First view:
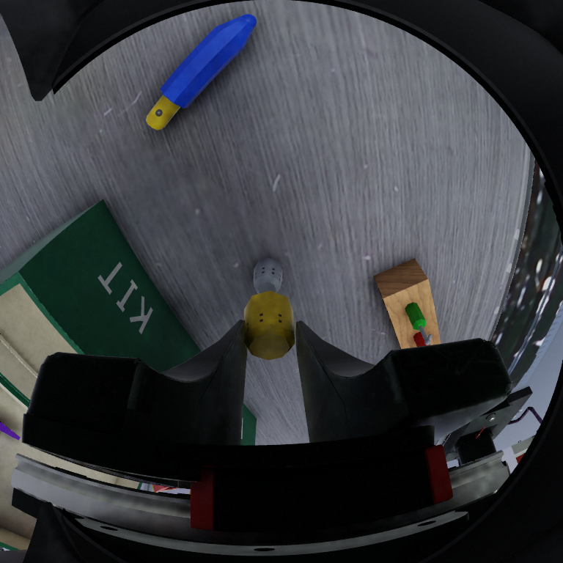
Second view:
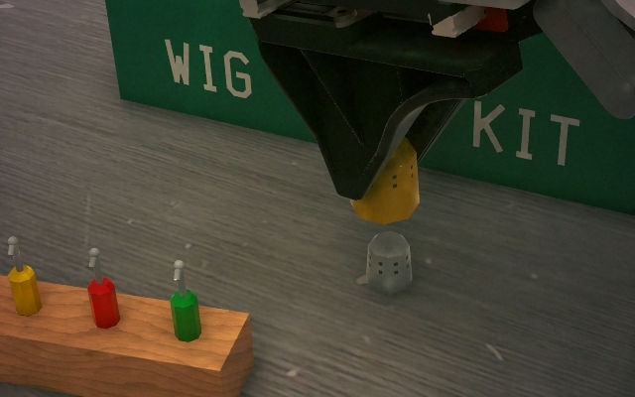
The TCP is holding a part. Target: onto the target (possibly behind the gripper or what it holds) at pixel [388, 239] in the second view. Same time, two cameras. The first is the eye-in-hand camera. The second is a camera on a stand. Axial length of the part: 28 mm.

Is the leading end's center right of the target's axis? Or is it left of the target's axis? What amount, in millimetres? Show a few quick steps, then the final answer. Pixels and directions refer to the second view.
Leading end at (384, 203), target at (388, 239)
Gap along the axis ≈ 18.4 mm
Pushed straight on, it lands at (385, 240)
Its miss has a component of 3.5 px left
Scale that way ≈ 2.49 px/mm
Offset = 3.5 / 2.49 = 1.4 mm
So: 1.4 mm left
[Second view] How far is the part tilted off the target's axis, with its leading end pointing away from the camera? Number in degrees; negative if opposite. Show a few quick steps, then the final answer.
Leading end at (384, 203)
10 mm back along its center line: (384, 183)
If it were straight, that would be at (384, 182)
The difference has a component of 0.9 px towards the camera
At about 1.42 px/mm, that's 0.9 / 1.42 = 0.6 mm
Its tail end leans asin(0.6 / 10) = 3° that way, so its leading end points away from the camera
So: 3
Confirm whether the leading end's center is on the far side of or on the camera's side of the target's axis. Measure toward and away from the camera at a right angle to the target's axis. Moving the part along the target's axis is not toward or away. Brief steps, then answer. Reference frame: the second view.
The second view: leading end at (384, 203), target at (388, 239)
The first view: leading end at (268, 310), target at (266, 289)
Let g be the gap along the axis, d the offset away from the second view's camera, and s the offset to the right in the second view
s ≈ -1.4 mm
In the second view it looks 14.1 mm out along the axis: 0.81 g + 0.59 d = 14.1
In the first view it looks 1.9 mm across the axis (right is positive): -0.68 d - 0.74 s = 1.9
Solving: g = 18.3 mm, d = -1.3 mm
So: Camera's side
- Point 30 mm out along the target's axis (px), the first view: (264, 324)
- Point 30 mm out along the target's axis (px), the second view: (388, 176)
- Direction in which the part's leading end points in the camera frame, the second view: [0.06, 0.79, 0.61]
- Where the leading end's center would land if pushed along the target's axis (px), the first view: (269, 289)
